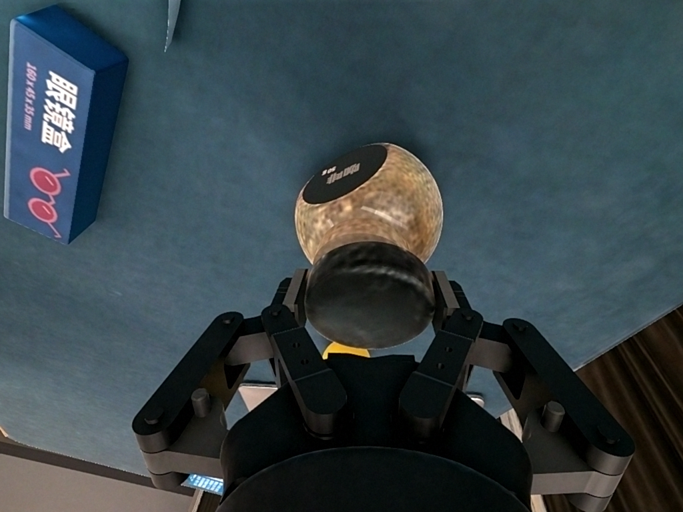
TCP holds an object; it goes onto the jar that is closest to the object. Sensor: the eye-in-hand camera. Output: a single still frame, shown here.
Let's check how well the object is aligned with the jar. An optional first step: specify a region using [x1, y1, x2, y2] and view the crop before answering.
[240, 200, 480, 440]
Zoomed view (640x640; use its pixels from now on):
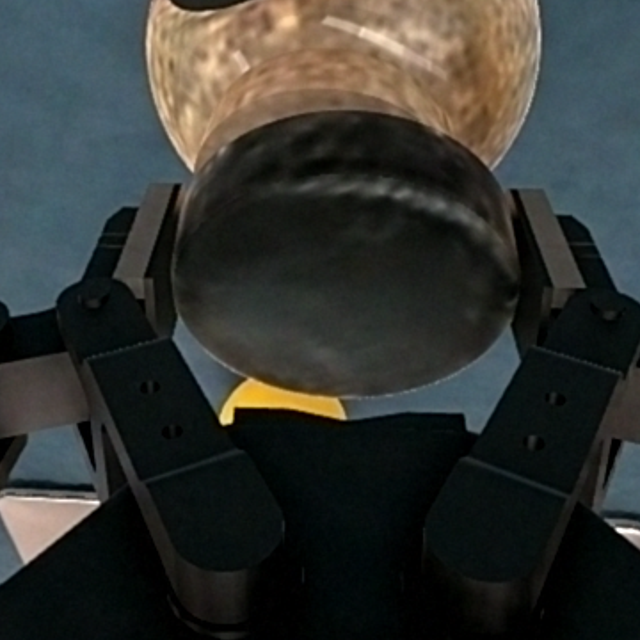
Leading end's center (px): (343, 236)
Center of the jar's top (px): (325, 197)
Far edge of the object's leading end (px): (333, 337)
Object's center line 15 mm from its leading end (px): (343, 295)
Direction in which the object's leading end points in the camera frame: [0.05, -0.66, 0.75]
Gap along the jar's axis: 7 mm
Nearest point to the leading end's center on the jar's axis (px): (323, 220)
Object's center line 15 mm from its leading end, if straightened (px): (338, 293)
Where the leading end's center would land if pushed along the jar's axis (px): (344, 212)
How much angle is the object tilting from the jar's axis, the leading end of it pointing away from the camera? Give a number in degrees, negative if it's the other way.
-1
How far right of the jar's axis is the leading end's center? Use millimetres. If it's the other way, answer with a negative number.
+4
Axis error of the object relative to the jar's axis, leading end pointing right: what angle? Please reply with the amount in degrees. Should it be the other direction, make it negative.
-3
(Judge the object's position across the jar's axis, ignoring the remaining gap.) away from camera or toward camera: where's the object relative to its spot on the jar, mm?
away from camera, 4 mm
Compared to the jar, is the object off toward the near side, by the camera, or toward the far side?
Toward the far side, 4 mm.
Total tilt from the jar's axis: 3 degrees
